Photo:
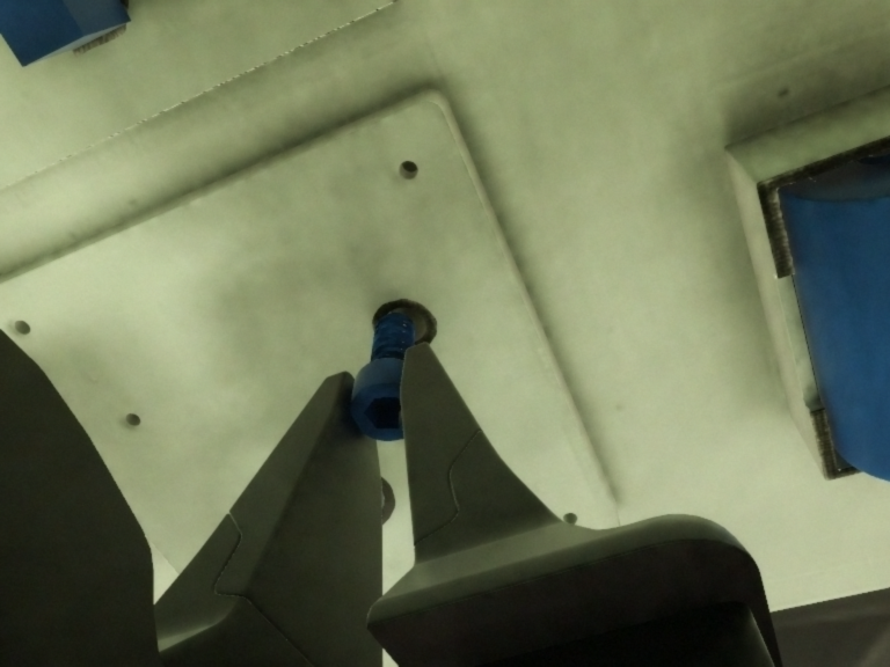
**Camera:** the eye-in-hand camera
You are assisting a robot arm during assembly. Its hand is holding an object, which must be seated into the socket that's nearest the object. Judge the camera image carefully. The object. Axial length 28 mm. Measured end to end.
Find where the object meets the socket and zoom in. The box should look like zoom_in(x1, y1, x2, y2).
zoom_in(310, 280, 460, 430)
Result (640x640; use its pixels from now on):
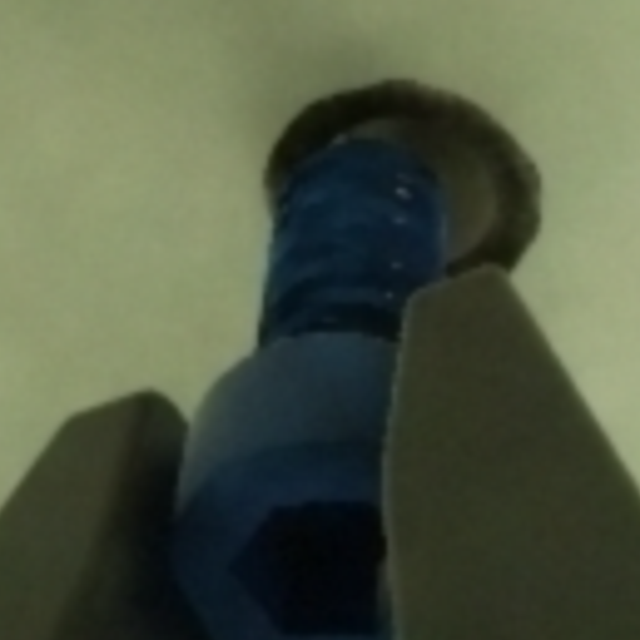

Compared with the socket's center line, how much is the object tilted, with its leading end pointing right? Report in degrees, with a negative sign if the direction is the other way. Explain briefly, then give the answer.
Leading end at (362, 208)
20 mm back along its center line: (337, 455)
If it were straight, that would be at (299, 452)
The difference has a component of 37.3 px right
At about 24.37 px/mm, that's 37.3 / 24.37 = 1.5 mm
Its back end leans asin(1.5 / 20) = 4° that way, so its leading end points left
So: -4

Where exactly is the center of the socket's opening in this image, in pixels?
(403, 199)

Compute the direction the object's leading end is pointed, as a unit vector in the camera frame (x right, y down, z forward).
[-0.01, -0.51, 0.86]

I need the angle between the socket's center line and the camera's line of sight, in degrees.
31

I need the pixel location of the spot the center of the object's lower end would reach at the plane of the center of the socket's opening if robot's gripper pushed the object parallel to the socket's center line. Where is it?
(365, 193)
